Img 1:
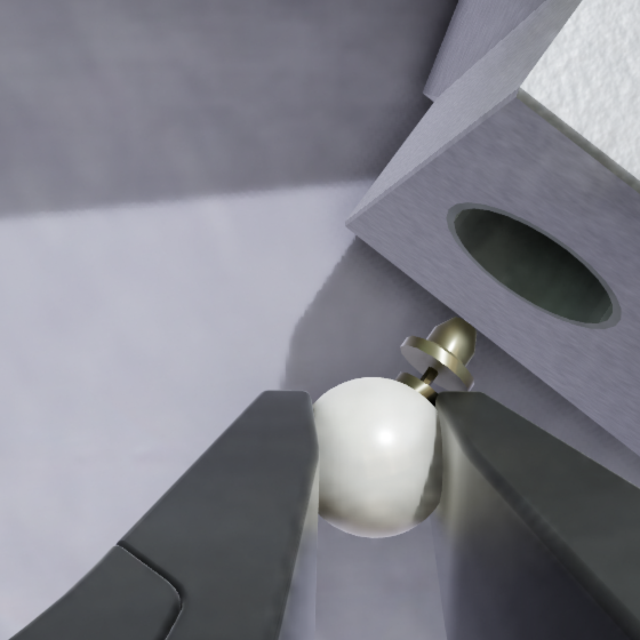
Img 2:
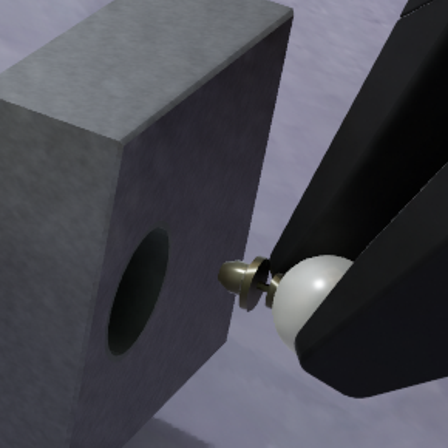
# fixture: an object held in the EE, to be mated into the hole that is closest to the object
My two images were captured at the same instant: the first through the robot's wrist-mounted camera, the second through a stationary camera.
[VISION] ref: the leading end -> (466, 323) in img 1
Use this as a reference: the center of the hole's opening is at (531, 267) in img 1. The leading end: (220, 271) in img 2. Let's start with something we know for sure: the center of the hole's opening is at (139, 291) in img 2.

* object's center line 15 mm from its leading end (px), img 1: (366, 466)
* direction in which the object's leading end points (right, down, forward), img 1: [0.60, -0.76, 0.27]
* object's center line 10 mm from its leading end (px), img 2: (296, 298)
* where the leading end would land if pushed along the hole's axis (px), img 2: (137, 240)
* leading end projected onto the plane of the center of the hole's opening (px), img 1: (535, 223)
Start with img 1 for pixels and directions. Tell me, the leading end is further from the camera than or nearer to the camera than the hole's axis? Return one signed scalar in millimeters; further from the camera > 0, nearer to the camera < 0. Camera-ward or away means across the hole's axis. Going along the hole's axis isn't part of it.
-9.5
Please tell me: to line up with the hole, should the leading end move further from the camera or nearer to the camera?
further
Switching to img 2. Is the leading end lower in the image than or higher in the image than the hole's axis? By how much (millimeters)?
5.8 mm higher
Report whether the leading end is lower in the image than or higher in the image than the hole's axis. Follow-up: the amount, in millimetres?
5.8 mm higher
